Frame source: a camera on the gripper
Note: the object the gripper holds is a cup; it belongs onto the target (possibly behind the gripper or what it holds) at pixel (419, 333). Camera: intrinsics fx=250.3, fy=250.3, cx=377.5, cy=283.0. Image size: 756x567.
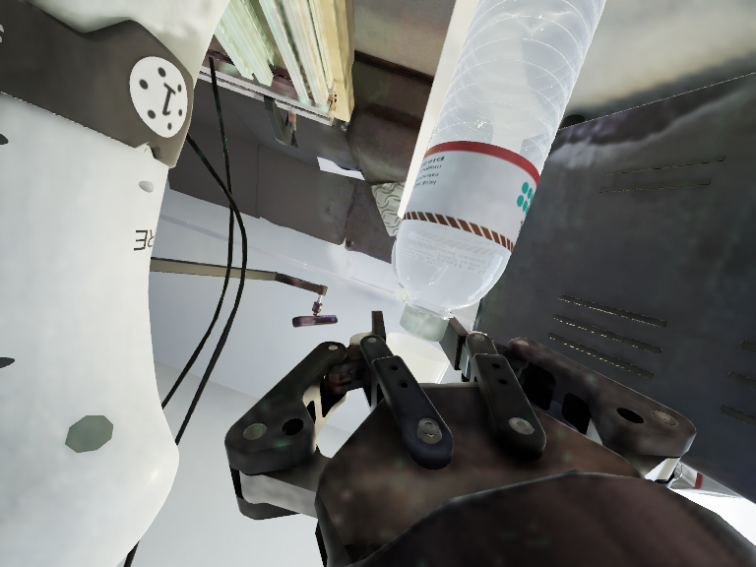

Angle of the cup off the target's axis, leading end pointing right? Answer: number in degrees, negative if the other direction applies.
2
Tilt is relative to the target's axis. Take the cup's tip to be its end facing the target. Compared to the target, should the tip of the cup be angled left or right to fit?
Left.
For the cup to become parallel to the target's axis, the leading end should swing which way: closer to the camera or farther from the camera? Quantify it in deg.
closer, 1 degree
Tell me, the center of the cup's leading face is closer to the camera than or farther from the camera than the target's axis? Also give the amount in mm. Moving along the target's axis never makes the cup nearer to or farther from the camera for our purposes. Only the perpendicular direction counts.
Hard to tell from this view: probably between 7.0 mm closer and 6.0 mm farther. I'd look again from closer, or from another side.
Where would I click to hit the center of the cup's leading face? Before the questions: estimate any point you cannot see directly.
x=418, y=346
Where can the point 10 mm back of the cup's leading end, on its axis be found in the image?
x=412, y=361
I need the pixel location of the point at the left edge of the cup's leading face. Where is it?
x=388, y=333
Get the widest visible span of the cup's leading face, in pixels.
67 px
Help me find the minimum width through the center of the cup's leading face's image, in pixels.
16 px
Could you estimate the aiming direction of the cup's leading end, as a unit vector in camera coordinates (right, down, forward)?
[0.35, -0.93, -0.07]
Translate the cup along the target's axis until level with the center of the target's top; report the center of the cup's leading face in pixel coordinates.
x=422, y=334
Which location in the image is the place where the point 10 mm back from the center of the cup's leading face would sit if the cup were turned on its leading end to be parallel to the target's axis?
x=413, y=361
